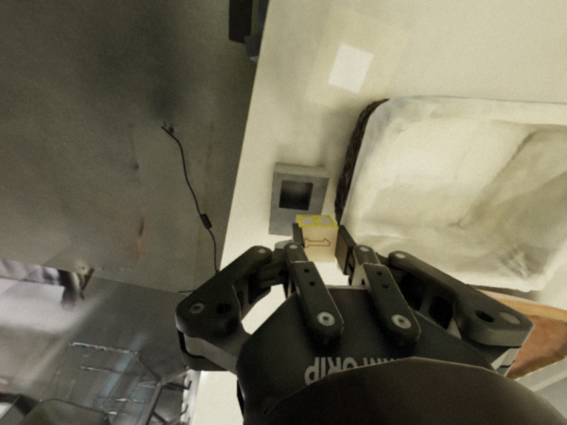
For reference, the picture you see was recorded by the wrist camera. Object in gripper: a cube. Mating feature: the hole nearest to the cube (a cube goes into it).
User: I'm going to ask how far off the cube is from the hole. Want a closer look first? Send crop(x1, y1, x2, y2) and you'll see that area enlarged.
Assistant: crop(260, 120, 410, 270)
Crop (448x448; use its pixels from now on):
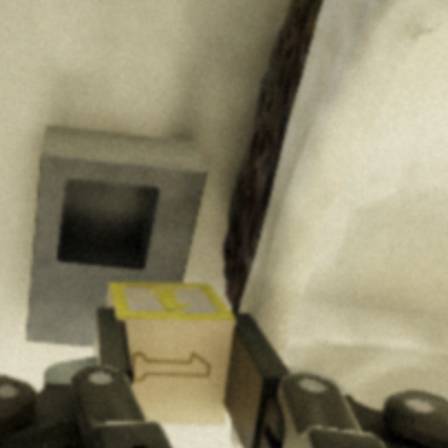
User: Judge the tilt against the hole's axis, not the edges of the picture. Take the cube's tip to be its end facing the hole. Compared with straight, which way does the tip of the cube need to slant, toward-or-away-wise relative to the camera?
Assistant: Toward the camera
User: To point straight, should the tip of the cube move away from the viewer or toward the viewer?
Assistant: toward
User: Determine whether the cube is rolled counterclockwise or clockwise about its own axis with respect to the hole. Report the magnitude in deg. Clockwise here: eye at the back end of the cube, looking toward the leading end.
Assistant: 5° counterclockwise
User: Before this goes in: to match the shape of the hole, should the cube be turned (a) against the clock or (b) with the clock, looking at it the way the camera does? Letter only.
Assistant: b
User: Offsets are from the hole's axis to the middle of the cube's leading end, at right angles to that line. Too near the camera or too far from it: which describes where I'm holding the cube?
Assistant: Too far from it.
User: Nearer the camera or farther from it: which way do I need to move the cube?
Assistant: Nearer the camera.
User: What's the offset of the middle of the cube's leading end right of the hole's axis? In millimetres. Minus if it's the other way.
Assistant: +12.2
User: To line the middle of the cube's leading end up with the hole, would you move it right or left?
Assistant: Left
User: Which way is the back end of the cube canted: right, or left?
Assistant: It's canted right.
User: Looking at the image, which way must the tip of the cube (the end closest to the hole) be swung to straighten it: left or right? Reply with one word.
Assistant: right
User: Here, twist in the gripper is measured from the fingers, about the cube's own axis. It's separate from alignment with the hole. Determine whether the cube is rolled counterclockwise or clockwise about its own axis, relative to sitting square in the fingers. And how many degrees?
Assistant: 1° counterclockwise
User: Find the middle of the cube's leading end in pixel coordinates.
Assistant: (156, 330)
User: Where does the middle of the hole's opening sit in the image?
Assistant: (106, 225)
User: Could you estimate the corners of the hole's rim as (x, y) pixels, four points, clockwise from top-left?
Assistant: (65, 177), (160, 187), (144, 270), (56, 261)
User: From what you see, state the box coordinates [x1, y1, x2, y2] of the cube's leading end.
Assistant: [104, 280, 210, 377]
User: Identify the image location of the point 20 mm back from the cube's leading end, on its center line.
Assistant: (165, 357)
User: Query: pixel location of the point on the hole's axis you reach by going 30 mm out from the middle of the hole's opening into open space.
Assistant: (108, 270)
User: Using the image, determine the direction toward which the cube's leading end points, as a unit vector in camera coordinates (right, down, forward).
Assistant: [0.00, -0.29, 0.96]
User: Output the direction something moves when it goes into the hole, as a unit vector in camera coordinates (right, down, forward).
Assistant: [0.03, -0.51, 0.86]
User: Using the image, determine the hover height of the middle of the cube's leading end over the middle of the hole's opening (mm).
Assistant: 37.2
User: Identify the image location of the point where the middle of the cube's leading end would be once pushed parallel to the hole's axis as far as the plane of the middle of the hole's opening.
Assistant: (146, 268)
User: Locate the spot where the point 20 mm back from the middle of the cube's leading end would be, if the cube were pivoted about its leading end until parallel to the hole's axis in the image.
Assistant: (162, 372)
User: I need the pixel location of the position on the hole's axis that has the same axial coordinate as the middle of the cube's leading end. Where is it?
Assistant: (109, 283)
